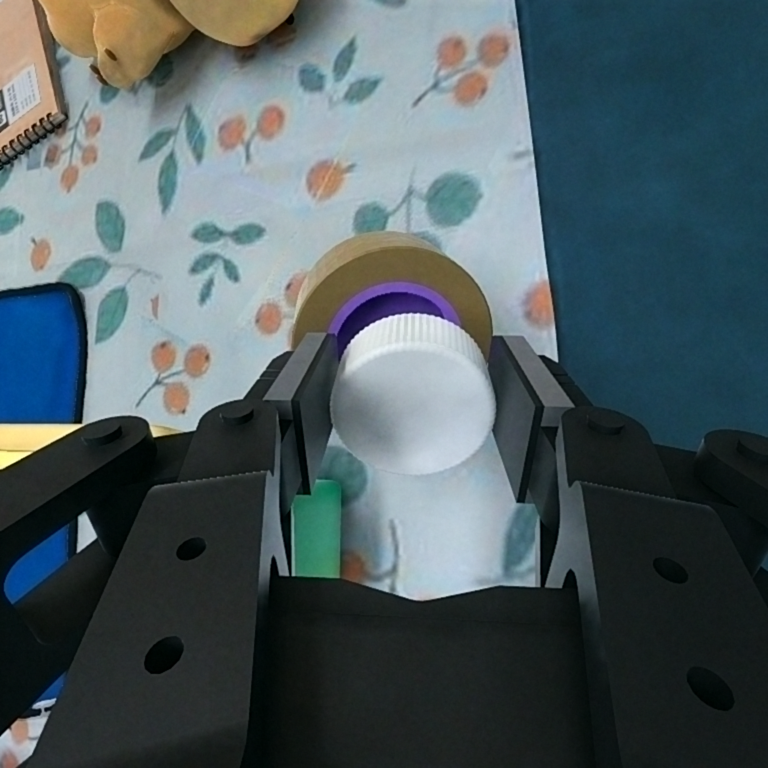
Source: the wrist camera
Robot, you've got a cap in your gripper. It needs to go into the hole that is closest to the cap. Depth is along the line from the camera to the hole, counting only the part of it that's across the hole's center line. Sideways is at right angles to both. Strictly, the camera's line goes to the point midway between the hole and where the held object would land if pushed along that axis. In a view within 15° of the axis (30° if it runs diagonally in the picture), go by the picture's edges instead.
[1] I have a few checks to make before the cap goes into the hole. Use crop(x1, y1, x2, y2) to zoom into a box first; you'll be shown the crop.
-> crop(250, 220, 530, 500)
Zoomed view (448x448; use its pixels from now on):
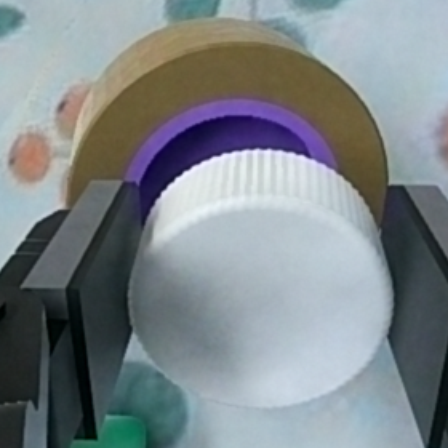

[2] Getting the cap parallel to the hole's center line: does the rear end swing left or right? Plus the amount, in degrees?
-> right, 12 degrees

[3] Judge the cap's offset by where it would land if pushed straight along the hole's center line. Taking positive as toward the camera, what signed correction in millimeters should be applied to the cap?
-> -3.5 mm

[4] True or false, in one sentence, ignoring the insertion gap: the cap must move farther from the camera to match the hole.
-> True, it must move farther from the camera.

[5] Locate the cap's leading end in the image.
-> [258, 259]

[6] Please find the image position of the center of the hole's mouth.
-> [232, 210]

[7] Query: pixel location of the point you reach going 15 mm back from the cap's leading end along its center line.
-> [258, 311]

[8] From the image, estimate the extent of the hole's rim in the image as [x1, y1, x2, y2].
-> [134, 115, 327, 292]

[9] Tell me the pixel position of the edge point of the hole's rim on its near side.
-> [196, 123]

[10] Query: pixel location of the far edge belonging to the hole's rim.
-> [263, 285]

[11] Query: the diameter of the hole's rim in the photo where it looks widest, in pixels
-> 195 px

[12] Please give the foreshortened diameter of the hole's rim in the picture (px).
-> 174 px

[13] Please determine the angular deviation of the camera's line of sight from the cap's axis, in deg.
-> 33 degrees

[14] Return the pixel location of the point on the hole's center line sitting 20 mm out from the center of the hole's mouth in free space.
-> [250, 255]

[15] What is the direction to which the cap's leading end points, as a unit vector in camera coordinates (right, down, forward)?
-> [0.06, -0.54, 0.84]

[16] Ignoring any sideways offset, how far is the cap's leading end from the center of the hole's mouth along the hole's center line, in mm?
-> 27.9 mm

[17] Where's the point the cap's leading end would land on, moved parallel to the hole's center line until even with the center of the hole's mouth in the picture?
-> [232, 194]

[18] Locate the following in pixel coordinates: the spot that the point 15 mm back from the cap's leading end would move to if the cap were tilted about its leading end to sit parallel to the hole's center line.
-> [278, 306]

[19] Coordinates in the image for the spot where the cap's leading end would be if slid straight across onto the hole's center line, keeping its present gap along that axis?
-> [259, 277]
